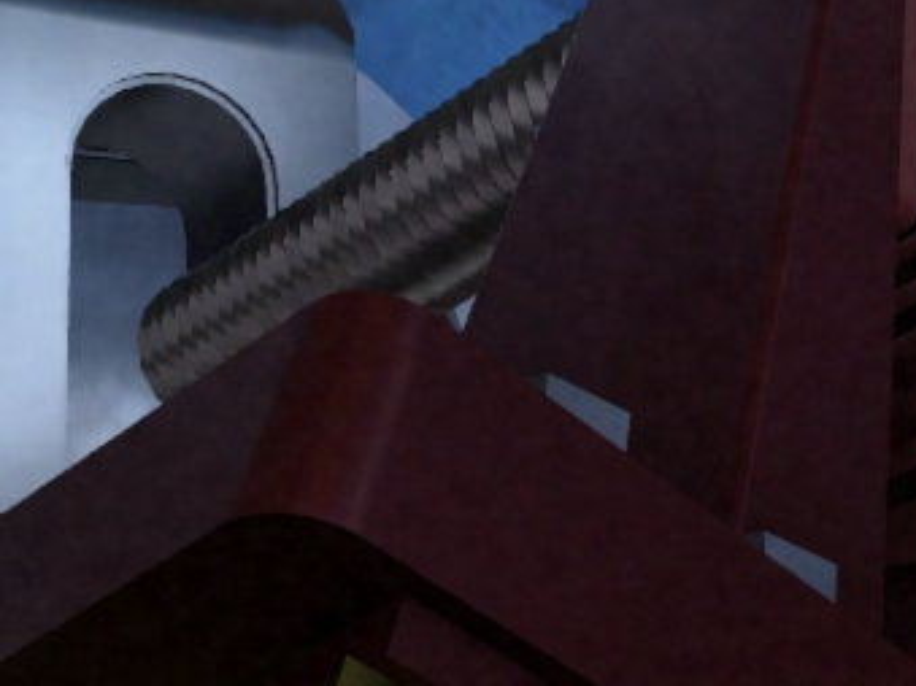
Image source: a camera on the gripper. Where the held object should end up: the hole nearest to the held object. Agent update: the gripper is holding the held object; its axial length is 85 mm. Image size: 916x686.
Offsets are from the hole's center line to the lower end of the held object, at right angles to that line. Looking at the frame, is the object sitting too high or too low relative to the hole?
Too low
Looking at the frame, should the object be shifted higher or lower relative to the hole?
Higher
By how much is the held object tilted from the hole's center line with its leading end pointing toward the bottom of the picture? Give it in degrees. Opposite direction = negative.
+7
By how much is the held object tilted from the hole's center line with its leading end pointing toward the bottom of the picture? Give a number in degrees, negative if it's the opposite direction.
+7
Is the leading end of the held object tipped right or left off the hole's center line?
left
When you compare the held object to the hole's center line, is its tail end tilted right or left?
right
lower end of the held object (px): (213, 353)
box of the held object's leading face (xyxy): [136, 277, 284, 431]
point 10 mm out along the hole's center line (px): (226, 298)
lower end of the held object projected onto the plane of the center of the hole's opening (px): (203, 359)
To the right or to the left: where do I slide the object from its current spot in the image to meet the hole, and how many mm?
To the left, 3.0 mm
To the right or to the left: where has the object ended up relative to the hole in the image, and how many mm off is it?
To the right, 3.0 mm
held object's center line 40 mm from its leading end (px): (498, 176)
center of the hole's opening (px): (176, 330)
